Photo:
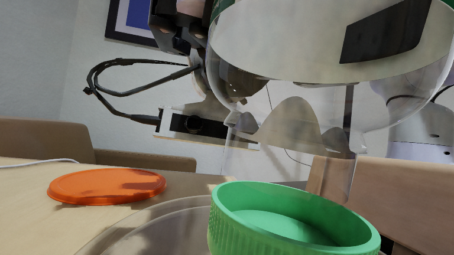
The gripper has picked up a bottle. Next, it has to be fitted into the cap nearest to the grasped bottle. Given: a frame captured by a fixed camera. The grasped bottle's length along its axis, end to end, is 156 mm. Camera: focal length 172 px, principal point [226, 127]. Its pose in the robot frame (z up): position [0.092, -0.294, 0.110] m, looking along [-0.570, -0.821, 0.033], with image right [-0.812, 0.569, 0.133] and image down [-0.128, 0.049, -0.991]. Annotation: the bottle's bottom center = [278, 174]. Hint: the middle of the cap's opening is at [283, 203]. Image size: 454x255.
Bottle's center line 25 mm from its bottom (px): [290, 118]
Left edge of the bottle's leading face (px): [225, 159]
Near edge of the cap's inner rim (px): [281, 240]
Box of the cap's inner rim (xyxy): [216, 181, 372, 250]
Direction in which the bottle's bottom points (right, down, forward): [-0.18, 0.98, 0.06]
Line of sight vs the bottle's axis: 75°
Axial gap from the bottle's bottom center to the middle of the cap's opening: 1.04 cm
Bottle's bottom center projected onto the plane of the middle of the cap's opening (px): [275, 198]
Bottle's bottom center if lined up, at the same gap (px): [286, 177]
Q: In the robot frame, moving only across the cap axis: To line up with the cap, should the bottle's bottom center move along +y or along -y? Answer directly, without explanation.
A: +y
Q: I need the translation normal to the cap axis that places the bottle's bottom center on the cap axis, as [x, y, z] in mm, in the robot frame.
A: [0.8, 4.8, 0.0]
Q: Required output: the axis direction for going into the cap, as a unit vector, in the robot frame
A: [0.00, 0.00, -1.00]
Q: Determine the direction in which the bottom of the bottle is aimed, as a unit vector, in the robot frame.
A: [-0.01, -0.11, -0.99]
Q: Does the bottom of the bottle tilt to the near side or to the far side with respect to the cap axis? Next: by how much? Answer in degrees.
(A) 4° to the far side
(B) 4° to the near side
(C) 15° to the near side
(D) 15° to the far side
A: A
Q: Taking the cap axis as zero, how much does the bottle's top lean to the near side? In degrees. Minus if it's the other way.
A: 4
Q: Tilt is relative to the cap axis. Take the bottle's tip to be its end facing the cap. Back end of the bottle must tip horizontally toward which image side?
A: Left
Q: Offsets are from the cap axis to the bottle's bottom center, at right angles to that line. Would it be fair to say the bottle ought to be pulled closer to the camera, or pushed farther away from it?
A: pulled
